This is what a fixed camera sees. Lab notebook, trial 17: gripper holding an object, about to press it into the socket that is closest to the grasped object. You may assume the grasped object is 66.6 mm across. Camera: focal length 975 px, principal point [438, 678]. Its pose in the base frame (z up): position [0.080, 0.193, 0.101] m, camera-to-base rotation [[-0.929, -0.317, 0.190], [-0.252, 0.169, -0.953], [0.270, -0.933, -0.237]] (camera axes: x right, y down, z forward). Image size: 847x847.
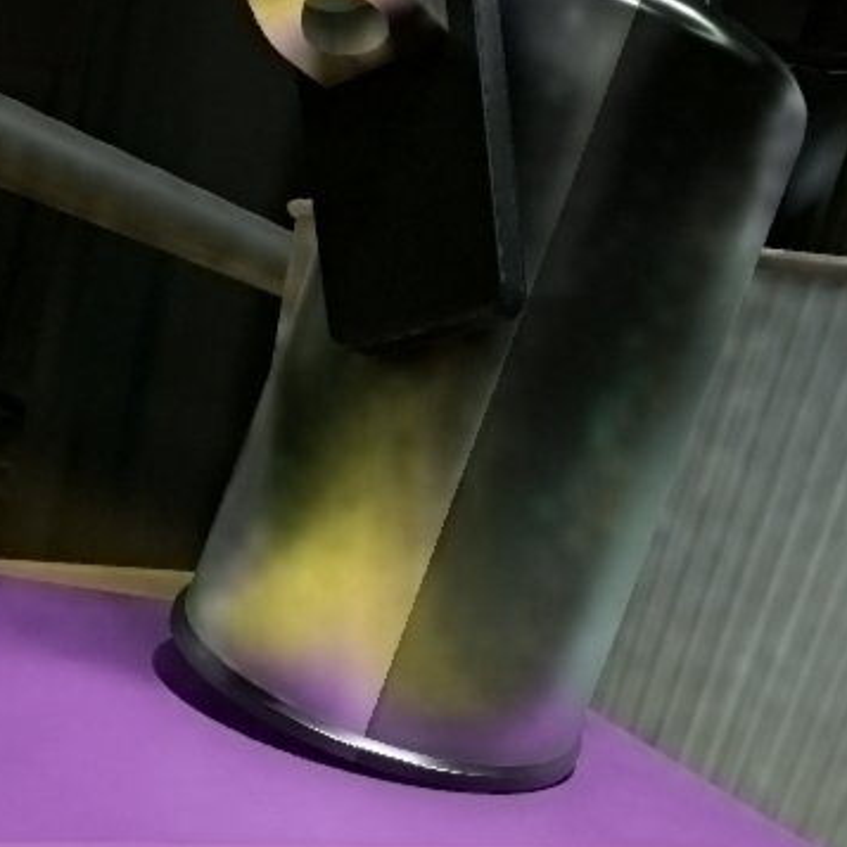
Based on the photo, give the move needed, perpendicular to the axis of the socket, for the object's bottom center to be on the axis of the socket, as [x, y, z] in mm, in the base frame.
[0.4, 0.8, 0.0]

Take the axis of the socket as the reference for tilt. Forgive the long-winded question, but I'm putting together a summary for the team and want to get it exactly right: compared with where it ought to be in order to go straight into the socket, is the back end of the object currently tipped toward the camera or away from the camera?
Toward

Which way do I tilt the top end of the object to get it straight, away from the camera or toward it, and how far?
Away from the camera, 6 degrees

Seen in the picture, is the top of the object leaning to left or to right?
right

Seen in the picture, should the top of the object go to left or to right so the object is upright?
left
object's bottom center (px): [381, 672]
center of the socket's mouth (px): [370, 700]
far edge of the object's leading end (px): [399, 612]
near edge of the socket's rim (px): [349, 772]
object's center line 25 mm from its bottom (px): [436, 525]
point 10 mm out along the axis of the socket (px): [386, 640]
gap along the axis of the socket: 4.7 mm
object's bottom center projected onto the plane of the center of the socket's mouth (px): [374, 700]
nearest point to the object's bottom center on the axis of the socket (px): [377, 672]
